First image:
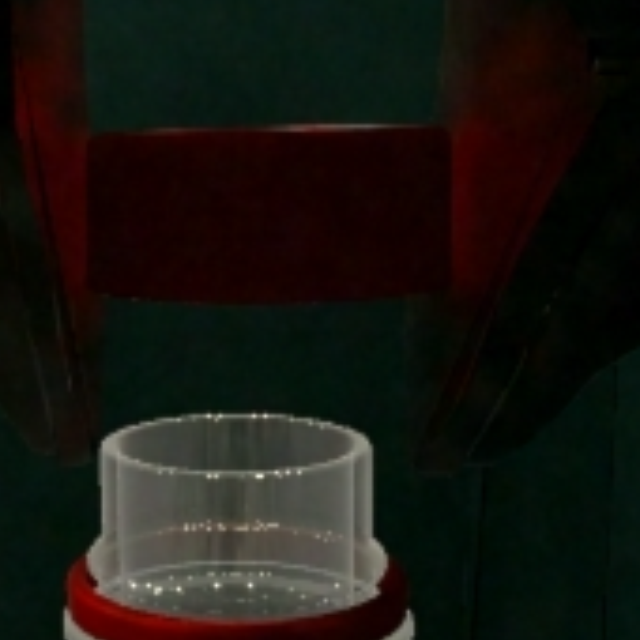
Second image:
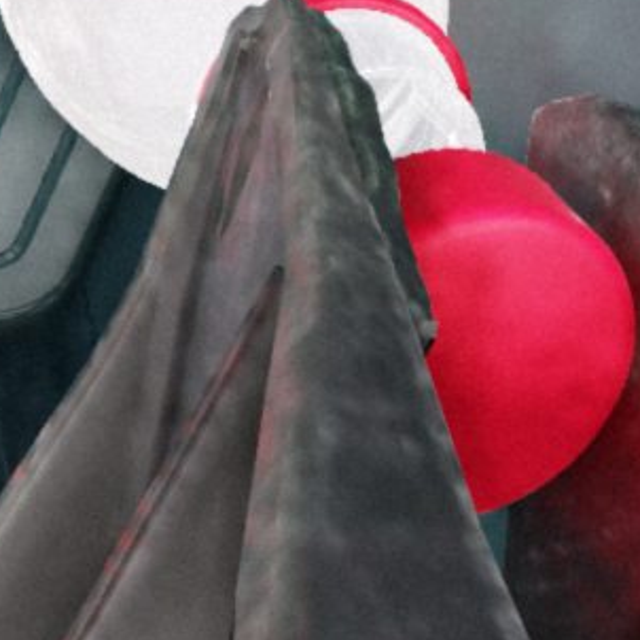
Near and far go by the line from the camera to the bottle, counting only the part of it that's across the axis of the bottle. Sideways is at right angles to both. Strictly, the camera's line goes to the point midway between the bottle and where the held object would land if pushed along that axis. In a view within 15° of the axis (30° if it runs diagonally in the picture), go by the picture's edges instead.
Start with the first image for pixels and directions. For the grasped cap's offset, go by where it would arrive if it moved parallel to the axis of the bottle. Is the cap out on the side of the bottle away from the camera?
No
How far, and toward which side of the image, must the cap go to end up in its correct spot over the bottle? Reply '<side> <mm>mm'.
left 3mm
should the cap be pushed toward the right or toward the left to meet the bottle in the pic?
toward the left
